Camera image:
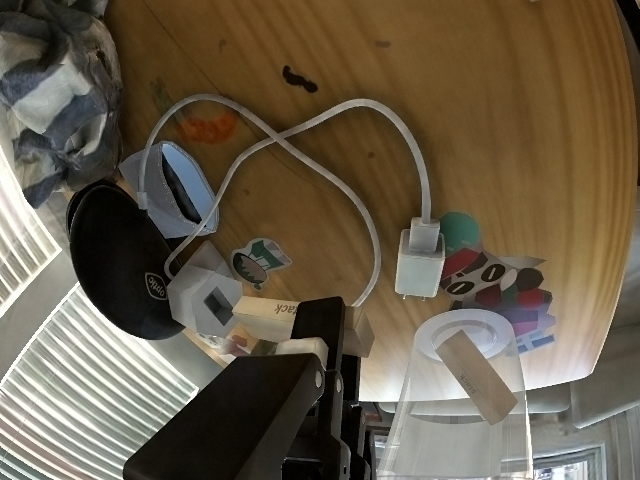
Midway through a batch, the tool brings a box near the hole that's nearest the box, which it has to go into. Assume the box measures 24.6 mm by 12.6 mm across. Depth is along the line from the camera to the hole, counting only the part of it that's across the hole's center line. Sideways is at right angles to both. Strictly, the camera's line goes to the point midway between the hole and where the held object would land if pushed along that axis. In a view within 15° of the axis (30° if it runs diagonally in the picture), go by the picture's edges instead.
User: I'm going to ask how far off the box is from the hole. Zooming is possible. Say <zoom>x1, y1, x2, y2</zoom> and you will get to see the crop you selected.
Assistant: <zoom>150, 210, 380, 440</zoom>
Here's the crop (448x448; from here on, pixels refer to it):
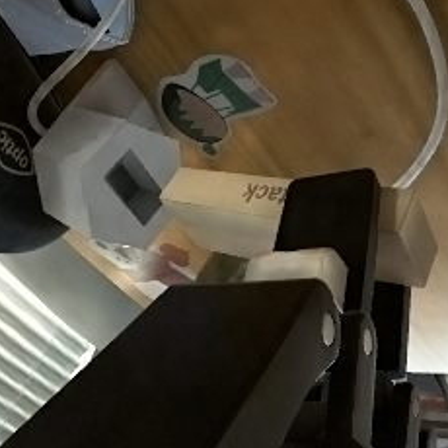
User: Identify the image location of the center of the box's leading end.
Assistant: (189, 208)
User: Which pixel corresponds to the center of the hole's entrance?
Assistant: (136, 188)
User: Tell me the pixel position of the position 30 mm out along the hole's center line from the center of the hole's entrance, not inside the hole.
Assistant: (192, 209)
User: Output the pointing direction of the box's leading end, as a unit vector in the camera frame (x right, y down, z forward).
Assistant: [-0.86, 0.04, 0.52]
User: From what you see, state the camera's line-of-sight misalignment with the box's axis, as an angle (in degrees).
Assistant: 45.7
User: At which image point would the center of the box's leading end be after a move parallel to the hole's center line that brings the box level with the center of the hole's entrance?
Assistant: (132, 186)
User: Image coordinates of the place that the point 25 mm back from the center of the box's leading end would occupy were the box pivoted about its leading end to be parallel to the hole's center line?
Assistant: (247, 229)
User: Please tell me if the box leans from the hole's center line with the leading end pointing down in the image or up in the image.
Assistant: down
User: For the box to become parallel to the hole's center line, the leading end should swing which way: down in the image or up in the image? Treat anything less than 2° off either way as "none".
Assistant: up
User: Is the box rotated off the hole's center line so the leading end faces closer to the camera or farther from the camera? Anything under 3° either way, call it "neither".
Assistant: neither
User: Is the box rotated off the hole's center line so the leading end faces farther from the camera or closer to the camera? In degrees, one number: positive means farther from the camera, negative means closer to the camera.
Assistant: -2.4
